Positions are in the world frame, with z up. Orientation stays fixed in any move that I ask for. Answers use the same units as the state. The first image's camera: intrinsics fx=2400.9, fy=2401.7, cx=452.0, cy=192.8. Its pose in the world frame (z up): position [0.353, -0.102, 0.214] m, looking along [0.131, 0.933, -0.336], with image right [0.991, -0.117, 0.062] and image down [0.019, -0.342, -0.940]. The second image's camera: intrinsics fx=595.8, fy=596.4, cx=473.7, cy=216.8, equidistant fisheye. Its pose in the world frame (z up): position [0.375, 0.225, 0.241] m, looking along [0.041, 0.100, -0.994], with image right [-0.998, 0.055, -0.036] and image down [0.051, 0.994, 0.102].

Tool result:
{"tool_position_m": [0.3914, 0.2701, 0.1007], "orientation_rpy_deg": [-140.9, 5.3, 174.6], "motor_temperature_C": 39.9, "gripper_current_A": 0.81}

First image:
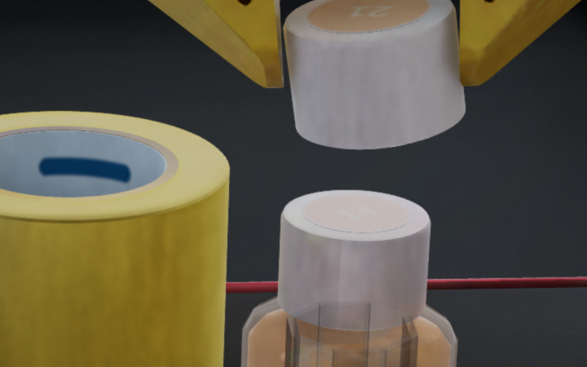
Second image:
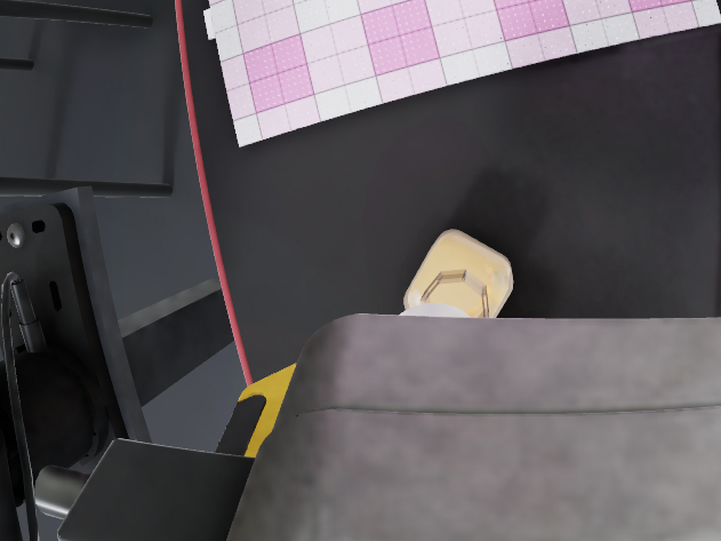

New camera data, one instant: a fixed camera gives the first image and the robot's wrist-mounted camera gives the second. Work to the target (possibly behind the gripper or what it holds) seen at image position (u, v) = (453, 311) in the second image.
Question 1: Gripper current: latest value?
0.81 A
